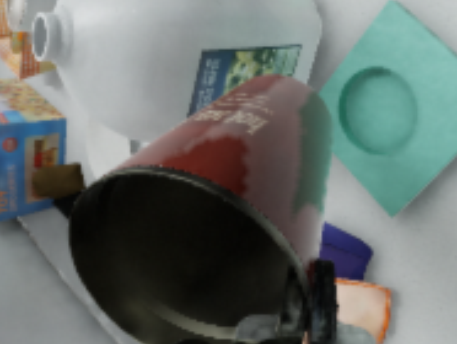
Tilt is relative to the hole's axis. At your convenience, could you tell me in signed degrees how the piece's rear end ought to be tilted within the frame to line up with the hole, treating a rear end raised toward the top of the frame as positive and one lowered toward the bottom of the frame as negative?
+19°
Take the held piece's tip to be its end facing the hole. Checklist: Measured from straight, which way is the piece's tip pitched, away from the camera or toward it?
The tip is pitched 20° away from the camera.
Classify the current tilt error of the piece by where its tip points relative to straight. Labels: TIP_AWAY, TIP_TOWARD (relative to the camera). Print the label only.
TIP_AWAY
